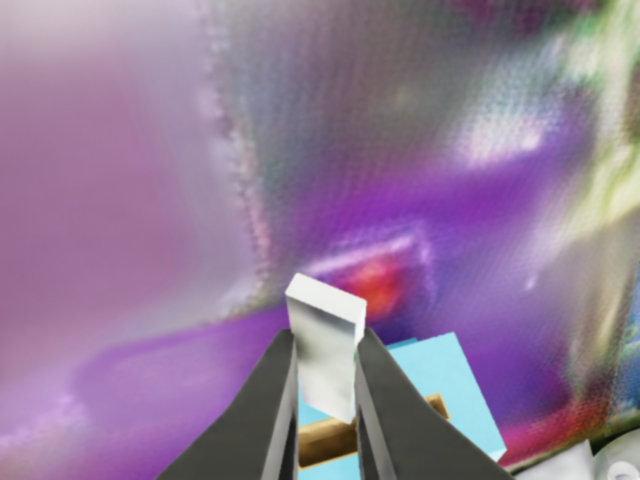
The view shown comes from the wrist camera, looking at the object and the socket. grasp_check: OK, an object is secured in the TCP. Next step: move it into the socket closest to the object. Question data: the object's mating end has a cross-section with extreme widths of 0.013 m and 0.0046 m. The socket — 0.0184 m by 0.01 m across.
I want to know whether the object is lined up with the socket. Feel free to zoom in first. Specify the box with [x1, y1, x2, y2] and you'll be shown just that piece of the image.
[210, 240, 450, 480]
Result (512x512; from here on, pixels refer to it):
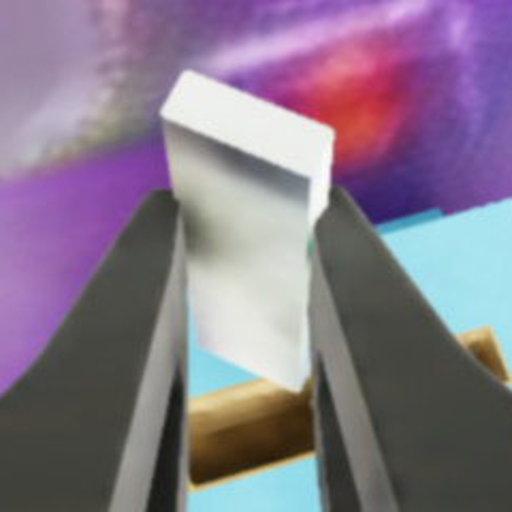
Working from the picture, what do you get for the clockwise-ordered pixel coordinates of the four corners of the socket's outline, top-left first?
[171, 408], [312, 367], [336, 444], [191, 488]
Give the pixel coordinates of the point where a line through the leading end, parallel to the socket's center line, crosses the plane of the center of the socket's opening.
[258, 398]
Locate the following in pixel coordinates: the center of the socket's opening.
[253, 426]
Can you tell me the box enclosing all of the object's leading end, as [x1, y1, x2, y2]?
[194, 310, 315, 394]
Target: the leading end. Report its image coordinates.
[254, 351]
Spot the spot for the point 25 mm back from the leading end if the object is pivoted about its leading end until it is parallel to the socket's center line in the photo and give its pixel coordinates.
[248, 265]
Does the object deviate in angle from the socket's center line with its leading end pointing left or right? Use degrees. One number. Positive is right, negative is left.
-1
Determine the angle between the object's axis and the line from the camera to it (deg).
18
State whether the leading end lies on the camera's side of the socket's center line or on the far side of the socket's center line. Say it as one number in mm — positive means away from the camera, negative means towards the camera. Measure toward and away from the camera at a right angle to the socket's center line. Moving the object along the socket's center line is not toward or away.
3.3
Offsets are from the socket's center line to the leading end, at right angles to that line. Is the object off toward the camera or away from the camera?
away from the camera
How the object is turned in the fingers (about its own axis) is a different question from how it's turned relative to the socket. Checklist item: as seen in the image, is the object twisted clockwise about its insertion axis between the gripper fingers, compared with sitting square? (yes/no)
Yes
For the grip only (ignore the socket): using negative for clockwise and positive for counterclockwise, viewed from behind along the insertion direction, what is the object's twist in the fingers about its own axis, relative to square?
-27°
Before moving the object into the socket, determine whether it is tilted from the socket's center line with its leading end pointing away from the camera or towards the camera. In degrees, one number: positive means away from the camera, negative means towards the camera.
1
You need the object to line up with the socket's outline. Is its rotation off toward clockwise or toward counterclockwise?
It's off toward clockwise.
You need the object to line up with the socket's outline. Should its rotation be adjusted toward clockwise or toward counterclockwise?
It should be adjusted toward counterclockwise.
